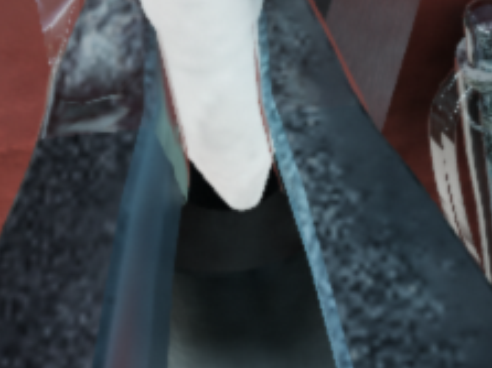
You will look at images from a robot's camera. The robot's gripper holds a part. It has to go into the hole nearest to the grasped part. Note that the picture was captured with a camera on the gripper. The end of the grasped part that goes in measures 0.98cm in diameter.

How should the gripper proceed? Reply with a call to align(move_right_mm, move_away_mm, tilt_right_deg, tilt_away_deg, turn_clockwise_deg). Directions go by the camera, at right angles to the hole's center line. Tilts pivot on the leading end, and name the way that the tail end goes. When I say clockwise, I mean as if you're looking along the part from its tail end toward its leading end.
align(-0.5, 6.5, 0, 1, 0)
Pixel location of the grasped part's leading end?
(242, 193)
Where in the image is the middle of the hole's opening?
(229, 154)
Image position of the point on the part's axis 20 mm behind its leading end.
(215, 58)
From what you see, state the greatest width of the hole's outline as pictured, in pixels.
133 px
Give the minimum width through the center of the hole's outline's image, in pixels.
107 px
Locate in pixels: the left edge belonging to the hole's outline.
(164, 168)
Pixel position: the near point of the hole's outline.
(240, 209)
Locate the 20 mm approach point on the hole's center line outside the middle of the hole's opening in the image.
(199, 19)
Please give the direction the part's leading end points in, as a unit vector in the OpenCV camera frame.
[0.16, 0.70, 0.70]
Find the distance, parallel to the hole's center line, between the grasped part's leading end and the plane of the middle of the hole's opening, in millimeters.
2.4 mm
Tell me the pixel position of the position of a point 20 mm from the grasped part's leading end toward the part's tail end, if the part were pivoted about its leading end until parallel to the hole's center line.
(212, 56)
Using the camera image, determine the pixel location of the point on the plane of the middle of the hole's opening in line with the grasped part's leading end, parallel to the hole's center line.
(246, 208)
